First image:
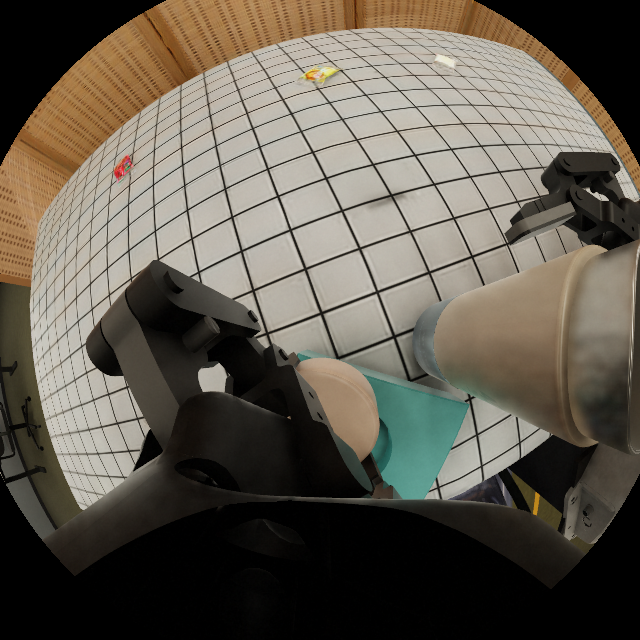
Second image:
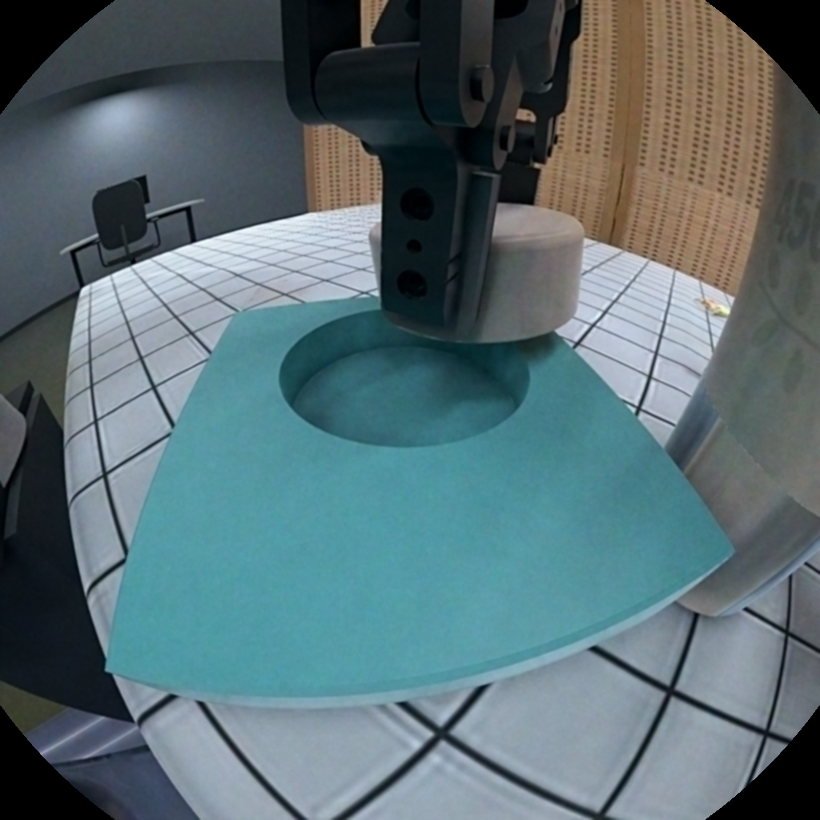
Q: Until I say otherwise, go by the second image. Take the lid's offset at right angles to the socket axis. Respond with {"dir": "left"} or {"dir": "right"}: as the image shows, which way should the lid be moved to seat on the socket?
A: {"dir": "left"}
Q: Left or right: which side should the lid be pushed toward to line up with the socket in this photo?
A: left
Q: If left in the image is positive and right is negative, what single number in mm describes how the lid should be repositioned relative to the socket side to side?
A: +21 mm
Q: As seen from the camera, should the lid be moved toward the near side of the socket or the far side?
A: near
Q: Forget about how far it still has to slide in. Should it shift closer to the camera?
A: Yes
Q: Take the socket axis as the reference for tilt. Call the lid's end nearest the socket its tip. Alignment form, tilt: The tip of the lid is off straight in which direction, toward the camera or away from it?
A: The tip is off straight by 2° away from the camera.
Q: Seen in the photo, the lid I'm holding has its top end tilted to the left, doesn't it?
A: Yes
